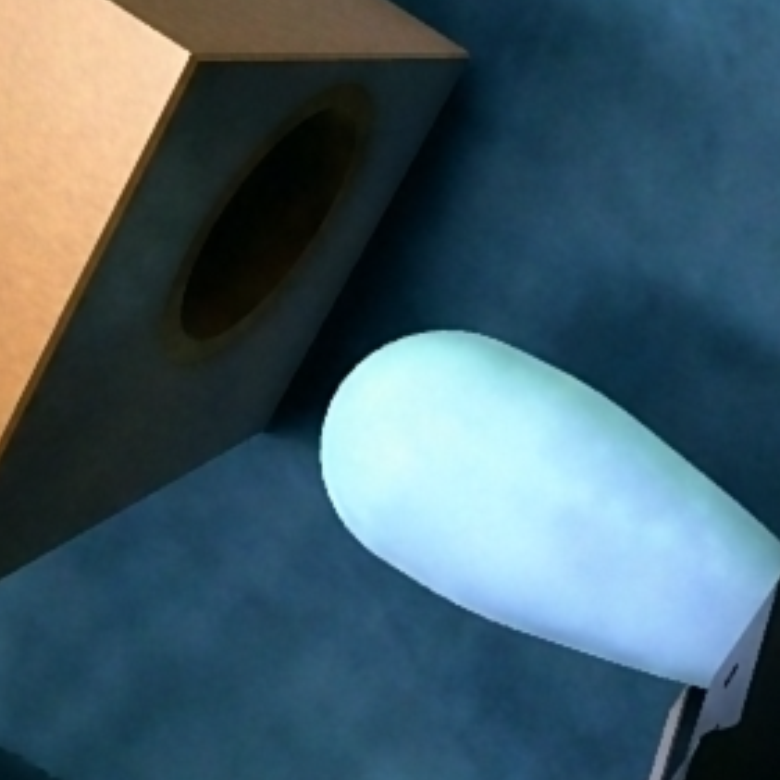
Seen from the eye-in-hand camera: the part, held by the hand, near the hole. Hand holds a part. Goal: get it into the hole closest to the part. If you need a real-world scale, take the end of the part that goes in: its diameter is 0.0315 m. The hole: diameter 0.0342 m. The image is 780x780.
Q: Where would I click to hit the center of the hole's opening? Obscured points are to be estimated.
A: [272, 224]
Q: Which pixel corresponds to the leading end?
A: [338, 391]
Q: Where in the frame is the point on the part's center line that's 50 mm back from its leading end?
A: [688, 583]
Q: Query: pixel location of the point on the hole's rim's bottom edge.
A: [191, 339]
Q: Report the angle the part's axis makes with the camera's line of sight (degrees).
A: 84°
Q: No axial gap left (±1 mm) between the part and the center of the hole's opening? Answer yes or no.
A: No
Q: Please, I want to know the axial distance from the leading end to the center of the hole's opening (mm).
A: 18.2 mm
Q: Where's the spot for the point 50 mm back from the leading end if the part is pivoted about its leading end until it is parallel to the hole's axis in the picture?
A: [678, 611]
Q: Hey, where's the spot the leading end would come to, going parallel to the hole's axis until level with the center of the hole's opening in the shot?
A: [215, 311]
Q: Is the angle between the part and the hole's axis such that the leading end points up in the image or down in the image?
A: Down
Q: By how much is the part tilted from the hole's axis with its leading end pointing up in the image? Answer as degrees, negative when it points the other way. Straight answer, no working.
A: -4
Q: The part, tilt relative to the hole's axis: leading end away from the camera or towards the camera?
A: Towards
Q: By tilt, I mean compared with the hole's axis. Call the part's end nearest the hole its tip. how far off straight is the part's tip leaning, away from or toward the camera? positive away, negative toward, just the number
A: -7°
